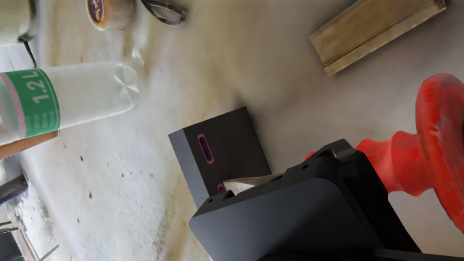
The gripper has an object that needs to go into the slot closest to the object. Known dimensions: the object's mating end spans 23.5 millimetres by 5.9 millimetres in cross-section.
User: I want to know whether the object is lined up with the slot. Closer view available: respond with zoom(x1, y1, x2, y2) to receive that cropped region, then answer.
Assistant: zoom(180, 140, 280, 240)
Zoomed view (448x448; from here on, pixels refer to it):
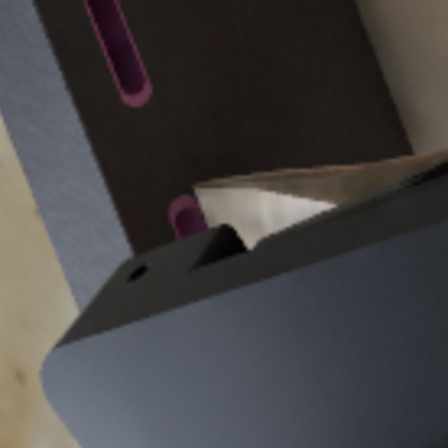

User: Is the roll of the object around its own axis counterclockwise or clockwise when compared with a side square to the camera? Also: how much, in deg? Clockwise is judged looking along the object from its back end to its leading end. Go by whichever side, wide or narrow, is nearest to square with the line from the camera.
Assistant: 17.1° counterclockwise

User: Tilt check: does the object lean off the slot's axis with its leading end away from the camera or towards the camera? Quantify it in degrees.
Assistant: 6.9° away

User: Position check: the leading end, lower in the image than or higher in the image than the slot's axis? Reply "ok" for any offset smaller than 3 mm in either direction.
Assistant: Higher

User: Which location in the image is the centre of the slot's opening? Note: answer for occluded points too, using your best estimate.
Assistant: [203, 262]

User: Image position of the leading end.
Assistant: [214, 236]

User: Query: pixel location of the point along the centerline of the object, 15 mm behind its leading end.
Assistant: [255, 229]

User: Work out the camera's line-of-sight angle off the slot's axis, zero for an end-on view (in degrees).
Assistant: 41.2

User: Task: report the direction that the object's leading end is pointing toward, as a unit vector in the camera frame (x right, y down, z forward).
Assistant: [-0.58, 0.25, 0.78]

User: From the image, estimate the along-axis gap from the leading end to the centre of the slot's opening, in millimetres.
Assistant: 4.9

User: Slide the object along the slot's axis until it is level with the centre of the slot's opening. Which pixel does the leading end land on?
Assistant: [199, 238]

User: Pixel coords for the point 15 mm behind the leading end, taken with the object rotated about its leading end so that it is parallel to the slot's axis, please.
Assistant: [262, 229]

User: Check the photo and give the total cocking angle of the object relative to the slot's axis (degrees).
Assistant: 6.9
